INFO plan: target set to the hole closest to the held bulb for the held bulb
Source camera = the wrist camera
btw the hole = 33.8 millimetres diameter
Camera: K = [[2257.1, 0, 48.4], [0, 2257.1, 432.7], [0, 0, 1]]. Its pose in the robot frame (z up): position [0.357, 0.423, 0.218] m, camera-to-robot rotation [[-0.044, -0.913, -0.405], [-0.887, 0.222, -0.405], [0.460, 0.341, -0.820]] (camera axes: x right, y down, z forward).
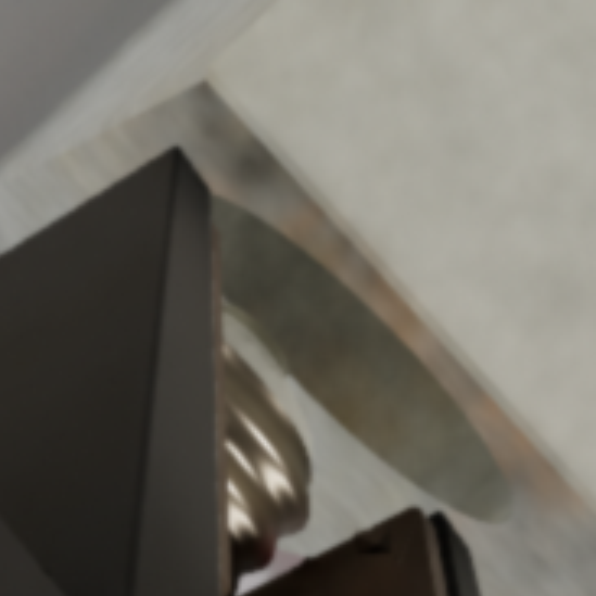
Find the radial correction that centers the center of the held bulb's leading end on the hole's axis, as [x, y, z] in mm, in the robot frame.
[-3.9, -2.6, 3.2]
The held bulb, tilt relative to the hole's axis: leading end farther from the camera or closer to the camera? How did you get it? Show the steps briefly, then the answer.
If it were straight, the held bulb would be seen about 78° from end-on
It's seen about 71° from end-on
Its back end leans 78 - 71 = 7° closer to the camera, so its leading end points farther from the camera
Answer: farther
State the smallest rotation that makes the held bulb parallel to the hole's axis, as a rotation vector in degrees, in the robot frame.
[-5, -3, 4]
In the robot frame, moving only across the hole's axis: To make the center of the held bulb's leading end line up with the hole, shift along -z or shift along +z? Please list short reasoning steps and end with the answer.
Move down in the image ≈ 5.6 mm, along [-0.66, -0.44, 0.61]
Move farther from the camera ≈ 0.3 mm, along [-0.50, -0.34, -0.79]
z: 5.6 × 0.61 + 0.3 × -0.79 = 3.2 mm
Answer: +z
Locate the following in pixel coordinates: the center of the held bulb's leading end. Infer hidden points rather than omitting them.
(258, 333)
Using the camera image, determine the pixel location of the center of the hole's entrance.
(340, 359)
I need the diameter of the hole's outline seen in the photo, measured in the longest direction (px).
461 px
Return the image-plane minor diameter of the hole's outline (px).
104 px
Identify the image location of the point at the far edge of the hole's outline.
(304, 390)
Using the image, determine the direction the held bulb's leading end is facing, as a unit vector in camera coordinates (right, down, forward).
[0.70, -0.68, 0.23]
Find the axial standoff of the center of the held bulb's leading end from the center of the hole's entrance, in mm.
3.1 mm
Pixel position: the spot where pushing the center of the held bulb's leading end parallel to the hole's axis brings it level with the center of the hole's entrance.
(287, 305)
